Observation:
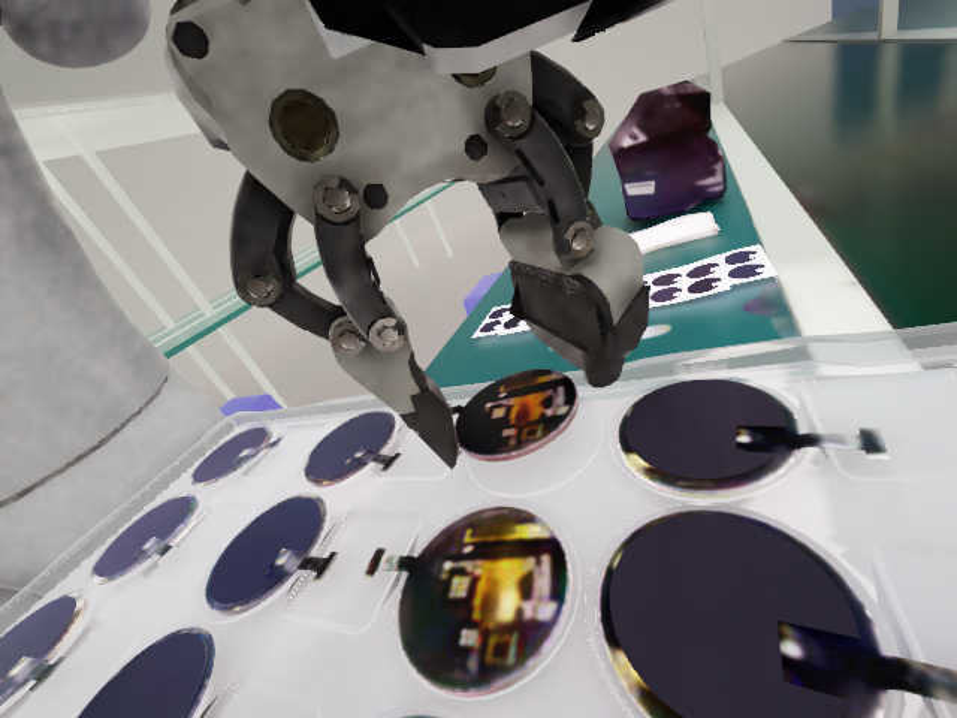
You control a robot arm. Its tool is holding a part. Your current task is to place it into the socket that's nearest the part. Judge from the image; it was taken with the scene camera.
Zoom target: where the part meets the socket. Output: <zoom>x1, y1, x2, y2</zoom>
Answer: <zoom>390, 320, 650, 580</zoom>
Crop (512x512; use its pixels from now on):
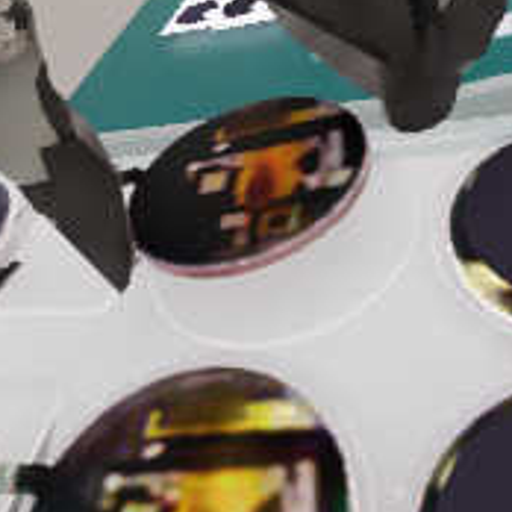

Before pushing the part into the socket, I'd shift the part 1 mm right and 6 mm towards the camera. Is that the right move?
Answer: Yes. It's already straight, so go ahead.

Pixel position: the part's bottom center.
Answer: [247, 185]

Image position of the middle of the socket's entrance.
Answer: [275, 228]

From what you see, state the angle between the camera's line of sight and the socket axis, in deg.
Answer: 51.2°

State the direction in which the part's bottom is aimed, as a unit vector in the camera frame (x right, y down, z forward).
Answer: [0.40, 0.81, 0.43]

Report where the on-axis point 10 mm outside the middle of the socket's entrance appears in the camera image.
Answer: [256, 186]

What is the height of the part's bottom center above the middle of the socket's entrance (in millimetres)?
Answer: 7 mm

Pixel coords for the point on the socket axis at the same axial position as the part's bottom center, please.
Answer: [263, 200]

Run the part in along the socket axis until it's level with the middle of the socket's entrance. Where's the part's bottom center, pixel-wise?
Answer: [260, 212]

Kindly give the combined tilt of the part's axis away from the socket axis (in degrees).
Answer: 1.3°
